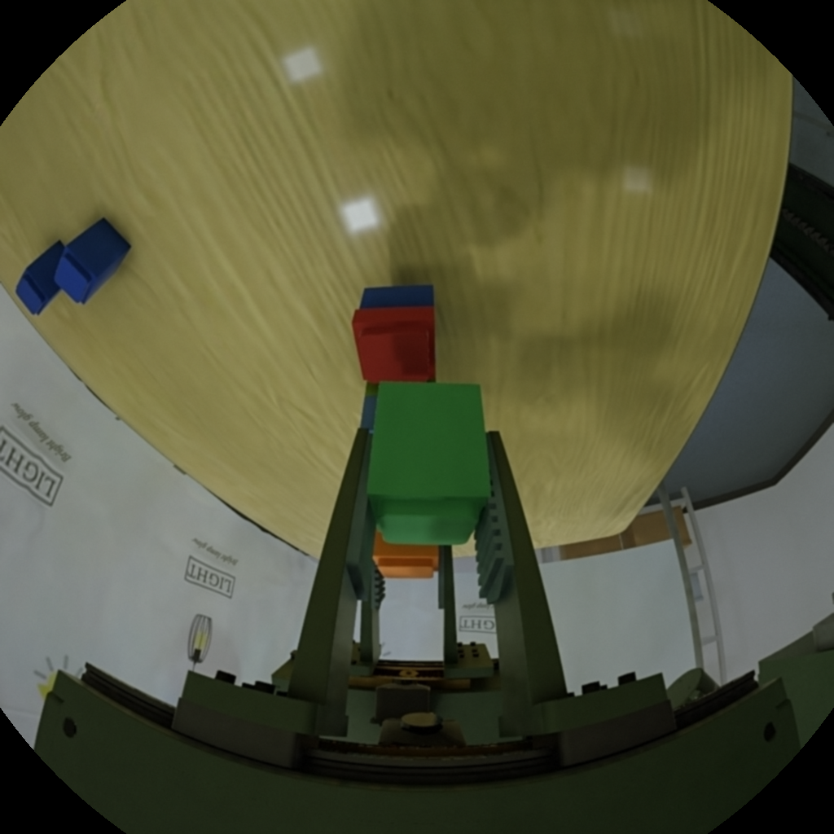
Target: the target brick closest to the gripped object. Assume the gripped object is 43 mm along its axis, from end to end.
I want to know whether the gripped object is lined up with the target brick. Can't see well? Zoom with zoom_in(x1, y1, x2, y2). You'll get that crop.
zoom_in(260, 320, 550, 610)
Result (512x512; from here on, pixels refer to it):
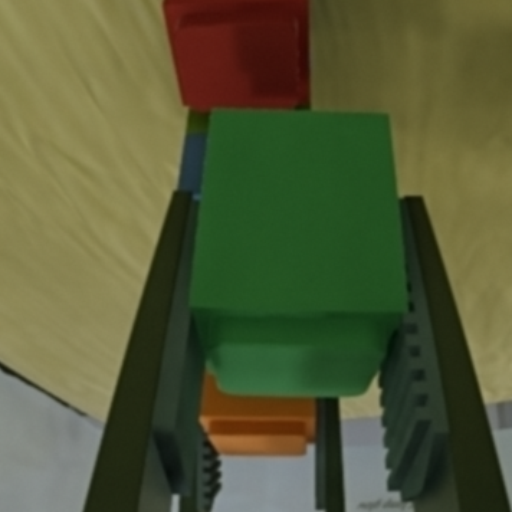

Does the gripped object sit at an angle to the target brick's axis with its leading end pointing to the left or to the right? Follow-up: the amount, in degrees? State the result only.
0°

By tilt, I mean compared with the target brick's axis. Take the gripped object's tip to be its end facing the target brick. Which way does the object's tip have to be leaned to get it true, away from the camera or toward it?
Away

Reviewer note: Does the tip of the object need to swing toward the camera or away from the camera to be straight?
The tip needs to swing 2° away from the camera.

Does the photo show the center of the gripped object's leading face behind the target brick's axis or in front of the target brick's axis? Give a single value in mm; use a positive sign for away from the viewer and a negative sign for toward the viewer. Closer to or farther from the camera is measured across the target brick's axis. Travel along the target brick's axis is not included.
0.2

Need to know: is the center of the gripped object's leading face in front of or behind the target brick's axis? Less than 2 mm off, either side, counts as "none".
none

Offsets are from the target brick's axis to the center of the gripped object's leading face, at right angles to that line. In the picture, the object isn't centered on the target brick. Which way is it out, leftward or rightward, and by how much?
Rightward, 13.3 mm

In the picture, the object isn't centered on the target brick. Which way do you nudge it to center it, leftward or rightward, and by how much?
Leftward, 13.3 mm

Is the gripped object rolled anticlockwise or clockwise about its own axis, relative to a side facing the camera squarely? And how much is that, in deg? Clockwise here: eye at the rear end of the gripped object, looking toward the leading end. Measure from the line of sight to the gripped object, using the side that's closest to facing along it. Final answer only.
clockwise, 2°

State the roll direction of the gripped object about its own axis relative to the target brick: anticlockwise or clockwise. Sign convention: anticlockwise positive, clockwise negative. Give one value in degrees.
-3

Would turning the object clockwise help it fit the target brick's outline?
No.

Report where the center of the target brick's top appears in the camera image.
(238, 71)

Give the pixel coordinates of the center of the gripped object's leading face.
(297, 163)

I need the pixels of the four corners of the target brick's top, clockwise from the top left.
(170, 26), (297, 22), (299, 111), (188, 113)

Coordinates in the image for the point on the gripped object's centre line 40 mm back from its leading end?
(295, 356)

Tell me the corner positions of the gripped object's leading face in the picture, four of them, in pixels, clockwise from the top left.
(211, 107), (389, 112), (367, 209), (222, 205)

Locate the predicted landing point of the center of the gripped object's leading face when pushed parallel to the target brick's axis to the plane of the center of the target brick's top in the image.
(297, 74)
